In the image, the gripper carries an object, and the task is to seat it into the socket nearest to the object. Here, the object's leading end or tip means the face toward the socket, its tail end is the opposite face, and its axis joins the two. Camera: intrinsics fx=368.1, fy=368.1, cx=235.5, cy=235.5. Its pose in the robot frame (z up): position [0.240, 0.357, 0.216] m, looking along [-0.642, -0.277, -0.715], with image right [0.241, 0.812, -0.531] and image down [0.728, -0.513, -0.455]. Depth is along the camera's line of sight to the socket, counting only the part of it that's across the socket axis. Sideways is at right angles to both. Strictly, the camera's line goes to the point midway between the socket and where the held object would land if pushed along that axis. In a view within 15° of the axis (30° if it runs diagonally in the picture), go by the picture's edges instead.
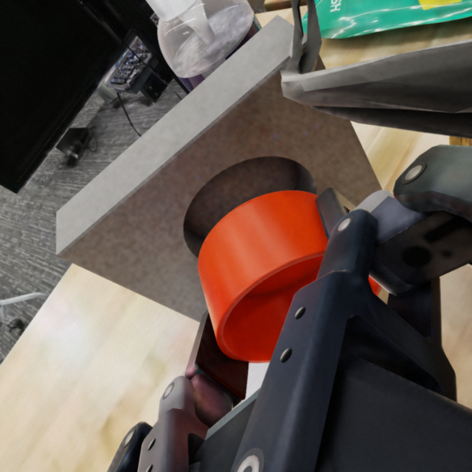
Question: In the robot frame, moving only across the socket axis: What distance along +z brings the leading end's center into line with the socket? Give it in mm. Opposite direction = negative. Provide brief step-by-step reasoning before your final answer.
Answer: Move right ≈ 0.4 mm, along [-0.10, 0.97, -0.20]
Move farther from the camera ≈ -0.9 mm, along [0.02, -0.20, -0.98]
z: 0.4 × -0.2 + -0.9 × -0.98 = 0.8 mm
Final answer: 0.8

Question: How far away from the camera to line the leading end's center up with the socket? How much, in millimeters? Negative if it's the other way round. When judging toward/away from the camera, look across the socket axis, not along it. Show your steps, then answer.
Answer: Leading end at (267, 247), socket at (252, 218)
Gap along the axis ≈ 17.8 mm
Pushed straight in, it lands at (252, 219)
Its miss has a component of 1.4 px farther from the camera
Scale that way ≈ 1.55 px/mm
Offset = 1.4 / 1.55 = 0.9 mm
Final answer: -0.9

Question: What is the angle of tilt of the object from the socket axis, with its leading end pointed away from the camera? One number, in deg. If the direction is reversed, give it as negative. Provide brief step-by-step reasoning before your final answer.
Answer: If it were straight, the object would be seen about 52° from end-on
It's seen about 51° from end-on
Its tail end leans 52 - 51 = 1° closer to the camera, so its leading end points farther from the camera
Final answer: 1

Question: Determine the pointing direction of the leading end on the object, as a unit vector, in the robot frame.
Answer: [-1.00, -0.09, -0.02]

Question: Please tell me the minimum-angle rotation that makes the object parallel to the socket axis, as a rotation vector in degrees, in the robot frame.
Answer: [0, 1, 1]
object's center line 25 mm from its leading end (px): (292, 295)
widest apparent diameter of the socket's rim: 143 px
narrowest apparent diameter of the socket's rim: 98 px
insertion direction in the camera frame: [-0.32, -0.67, 0.67]
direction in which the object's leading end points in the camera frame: [-0.30, -0.67, 0.68]
